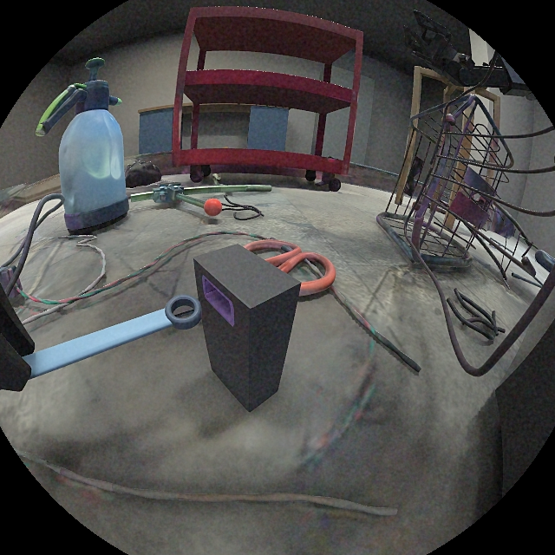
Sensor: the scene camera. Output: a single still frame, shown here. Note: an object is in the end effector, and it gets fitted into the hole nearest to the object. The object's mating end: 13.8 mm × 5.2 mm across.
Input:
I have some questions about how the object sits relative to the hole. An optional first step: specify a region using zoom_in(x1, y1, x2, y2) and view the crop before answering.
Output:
zoom_in(80, 220, 280, 420)
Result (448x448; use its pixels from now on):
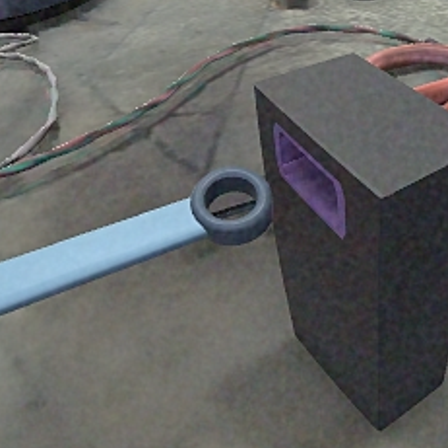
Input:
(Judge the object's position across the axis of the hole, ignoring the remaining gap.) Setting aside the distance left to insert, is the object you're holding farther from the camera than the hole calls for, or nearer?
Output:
Farther
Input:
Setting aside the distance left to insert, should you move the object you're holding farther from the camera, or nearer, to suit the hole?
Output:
Nearer
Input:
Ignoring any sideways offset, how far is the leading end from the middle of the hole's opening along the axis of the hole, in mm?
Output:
5.8 mm
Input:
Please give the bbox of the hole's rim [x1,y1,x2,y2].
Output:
[278, 129, 338, 231]
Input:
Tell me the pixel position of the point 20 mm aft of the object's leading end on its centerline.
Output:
(158, 231)
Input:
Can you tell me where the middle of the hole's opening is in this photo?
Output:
(306, 178)
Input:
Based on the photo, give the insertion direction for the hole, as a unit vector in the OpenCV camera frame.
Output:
[0.71, -0.32, 0.63]
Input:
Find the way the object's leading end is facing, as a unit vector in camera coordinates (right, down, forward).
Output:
[0.78, -0.28, 0.56]
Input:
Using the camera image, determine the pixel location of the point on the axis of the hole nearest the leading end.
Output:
(276, 191)
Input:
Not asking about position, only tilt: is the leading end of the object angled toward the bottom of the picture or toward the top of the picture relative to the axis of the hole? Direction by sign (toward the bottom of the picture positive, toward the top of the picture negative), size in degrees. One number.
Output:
4
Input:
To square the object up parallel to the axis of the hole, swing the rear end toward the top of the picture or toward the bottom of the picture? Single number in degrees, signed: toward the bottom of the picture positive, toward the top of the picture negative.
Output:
4
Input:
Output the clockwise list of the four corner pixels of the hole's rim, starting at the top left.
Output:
(278, 129), (336, 185), (338, 231), (282, 173)
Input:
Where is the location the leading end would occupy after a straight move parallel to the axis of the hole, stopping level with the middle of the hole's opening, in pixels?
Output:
(298, 179)
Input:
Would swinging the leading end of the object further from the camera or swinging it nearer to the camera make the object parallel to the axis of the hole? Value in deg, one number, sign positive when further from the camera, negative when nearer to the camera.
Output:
5
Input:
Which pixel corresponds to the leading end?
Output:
(269, 191)
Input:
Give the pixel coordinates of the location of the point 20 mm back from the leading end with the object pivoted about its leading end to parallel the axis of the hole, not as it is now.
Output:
(161, 238)
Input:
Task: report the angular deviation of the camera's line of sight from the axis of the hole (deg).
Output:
68
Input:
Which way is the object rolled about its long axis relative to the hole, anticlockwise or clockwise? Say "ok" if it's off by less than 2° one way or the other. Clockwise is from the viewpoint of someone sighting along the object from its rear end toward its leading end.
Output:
clockwise
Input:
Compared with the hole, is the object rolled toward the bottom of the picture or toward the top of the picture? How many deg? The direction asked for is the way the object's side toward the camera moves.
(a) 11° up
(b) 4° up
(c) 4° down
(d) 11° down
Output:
d
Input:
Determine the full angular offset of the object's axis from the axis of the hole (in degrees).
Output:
6
